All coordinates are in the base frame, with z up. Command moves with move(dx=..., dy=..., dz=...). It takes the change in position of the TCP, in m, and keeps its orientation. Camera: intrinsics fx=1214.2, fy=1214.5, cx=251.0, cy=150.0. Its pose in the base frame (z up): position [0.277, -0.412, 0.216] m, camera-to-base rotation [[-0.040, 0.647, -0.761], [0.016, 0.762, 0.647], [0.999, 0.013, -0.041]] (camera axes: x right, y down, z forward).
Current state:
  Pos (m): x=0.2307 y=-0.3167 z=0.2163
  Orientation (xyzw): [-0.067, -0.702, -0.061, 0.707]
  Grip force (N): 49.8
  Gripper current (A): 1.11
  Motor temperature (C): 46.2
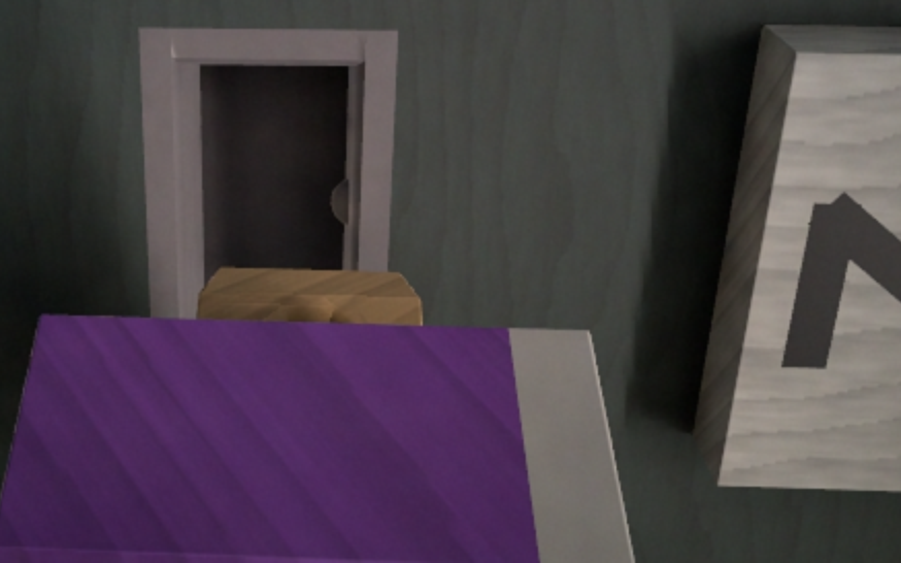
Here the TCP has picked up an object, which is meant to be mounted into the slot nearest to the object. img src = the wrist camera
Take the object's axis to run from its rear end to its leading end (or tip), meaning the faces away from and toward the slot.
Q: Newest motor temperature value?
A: 46.2 C

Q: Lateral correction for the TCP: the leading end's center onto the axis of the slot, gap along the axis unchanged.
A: move(dx=-0.0008, dy=-0.0024, dz=-0.0047)

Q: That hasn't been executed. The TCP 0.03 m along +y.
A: move(dx=0.0000, dy=0.0300, dz=0.0000)
